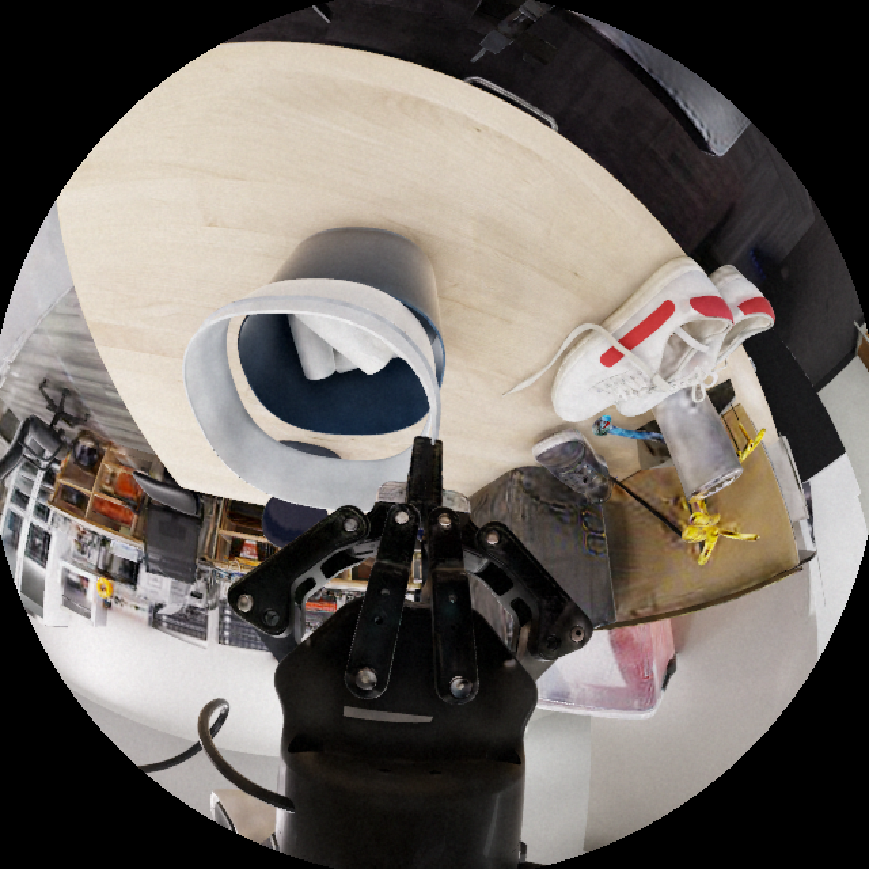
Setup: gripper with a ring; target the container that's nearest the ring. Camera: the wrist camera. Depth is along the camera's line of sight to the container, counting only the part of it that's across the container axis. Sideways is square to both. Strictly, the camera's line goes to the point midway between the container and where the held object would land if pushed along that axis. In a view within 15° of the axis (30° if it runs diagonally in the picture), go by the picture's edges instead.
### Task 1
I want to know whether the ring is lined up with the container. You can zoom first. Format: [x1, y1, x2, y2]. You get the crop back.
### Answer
[140, 130, 570, 560]
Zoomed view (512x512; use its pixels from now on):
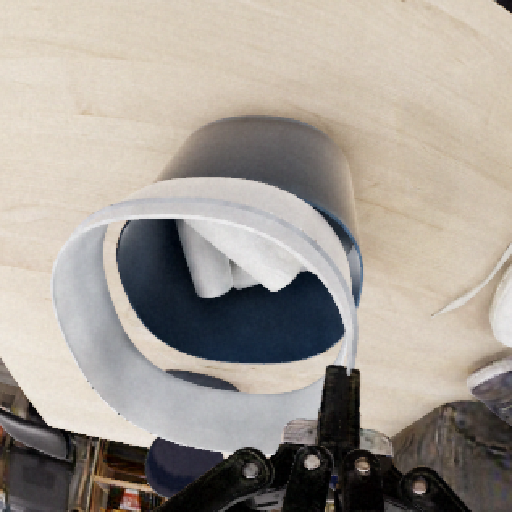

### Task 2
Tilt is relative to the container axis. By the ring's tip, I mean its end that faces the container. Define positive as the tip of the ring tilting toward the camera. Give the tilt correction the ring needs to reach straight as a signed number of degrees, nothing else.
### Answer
10

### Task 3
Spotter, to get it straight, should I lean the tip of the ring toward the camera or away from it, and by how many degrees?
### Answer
Toward the camera, 10°

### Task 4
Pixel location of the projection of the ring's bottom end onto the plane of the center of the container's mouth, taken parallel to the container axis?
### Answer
(224, 278)

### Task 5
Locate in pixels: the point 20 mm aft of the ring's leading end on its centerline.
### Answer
(204, 333)

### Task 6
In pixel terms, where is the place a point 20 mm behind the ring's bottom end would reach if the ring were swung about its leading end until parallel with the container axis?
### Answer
(210, 339)

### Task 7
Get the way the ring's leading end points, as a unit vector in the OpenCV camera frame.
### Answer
[0.04, -0.70, 0.71]

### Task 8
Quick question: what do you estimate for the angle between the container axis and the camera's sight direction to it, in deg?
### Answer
48

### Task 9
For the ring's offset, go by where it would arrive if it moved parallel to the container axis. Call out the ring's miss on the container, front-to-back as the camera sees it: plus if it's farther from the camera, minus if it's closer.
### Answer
-11.2 mm

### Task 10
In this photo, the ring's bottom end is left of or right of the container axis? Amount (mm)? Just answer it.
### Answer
8.6 mm left

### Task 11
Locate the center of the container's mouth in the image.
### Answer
(237, 295)

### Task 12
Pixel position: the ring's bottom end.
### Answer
(218, 305)
